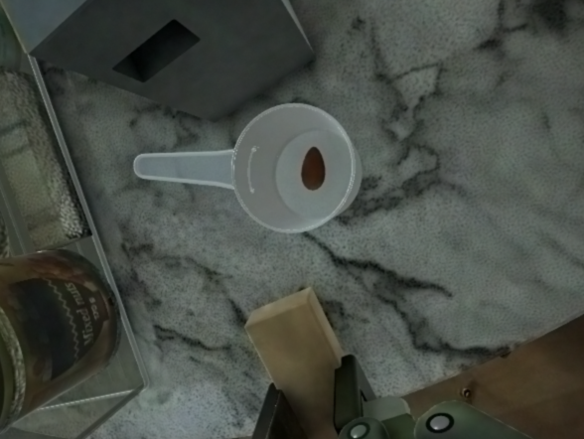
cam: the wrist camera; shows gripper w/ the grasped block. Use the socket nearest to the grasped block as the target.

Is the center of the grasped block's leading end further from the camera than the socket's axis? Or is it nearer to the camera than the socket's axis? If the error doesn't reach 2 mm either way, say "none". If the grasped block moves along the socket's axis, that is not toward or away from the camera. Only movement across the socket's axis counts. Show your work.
Leading end at [278, 305], socket at [157, 53]
Gap along the axis ≈ 89.9 mm
Pushed straight in, it lands at [164, 70]
Its miss has a component of 18.3 px further from the camera
Scale that way ≈ 1.79 px/mm
Offset = 18.3 / 1.79 = 10.2 mm
=> Further
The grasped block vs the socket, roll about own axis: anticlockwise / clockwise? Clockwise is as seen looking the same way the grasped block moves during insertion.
Clockwise
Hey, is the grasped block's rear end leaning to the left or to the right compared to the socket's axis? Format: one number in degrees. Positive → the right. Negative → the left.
1
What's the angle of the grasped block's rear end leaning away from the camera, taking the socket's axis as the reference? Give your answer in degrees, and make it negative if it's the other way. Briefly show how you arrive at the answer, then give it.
Leading end at [278, 305]
30 mm back along its center line: [314, 377]
If it were straight, that would be at [315, 382]
The difference has a component of 4.0 px further from the camera
At about 1.06 px/mm, that's 4.0 / 1.06 = 3.8 mm
Its rear end leans asin(3.8 / 30) = 7° that way, so its leading end points nearer to the camera
=> 7
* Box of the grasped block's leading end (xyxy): [242, 285, 311, 326]
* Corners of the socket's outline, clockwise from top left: [110, 69], [173, 18], [201, 39], [143, 83]
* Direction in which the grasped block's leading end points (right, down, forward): [-0.43, -0.89, -0.14]
